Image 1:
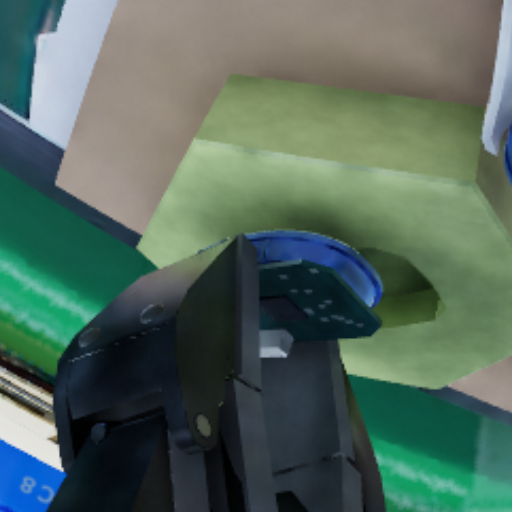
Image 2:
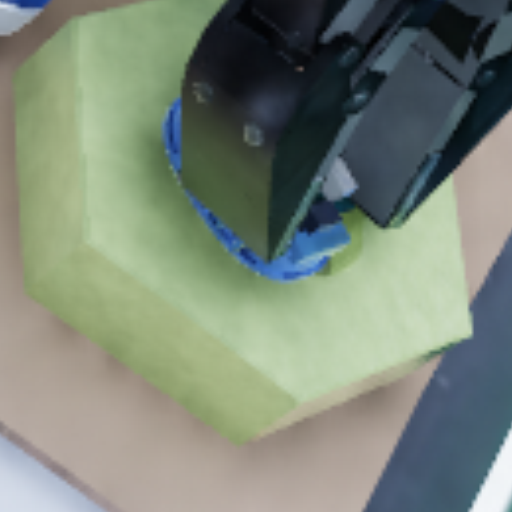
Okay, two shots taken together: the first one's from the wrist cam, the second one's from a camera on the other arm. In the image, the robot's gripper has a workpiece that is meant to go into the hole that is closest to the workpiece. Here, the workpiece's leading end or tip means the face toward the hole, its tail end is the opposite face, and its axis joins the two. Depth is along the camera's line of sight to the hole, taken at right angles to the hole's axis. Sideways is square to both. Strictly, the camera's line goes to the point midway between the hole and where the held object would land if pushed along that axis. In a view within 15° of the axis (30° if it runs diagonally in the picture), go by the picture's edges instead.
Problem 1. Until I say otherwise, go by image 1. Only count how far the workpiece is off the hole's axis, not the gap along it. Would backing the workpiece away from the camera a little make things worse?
No
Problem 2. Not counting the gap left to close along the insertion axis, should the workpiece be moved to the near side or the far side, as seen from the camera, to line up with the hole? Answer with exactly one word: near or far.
far
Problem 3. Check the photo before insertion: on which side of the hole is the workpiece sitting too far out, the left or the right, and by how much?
The left, 14.1 mm
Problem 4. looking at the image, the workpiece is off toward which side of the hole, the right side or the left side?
the left side
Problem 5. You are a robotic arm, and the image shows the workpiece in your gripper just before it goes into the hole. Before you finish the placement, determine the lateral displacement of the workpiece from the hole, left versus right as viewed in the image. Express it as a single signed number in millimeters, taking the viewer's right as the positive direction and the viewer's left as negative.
-14.1 mm
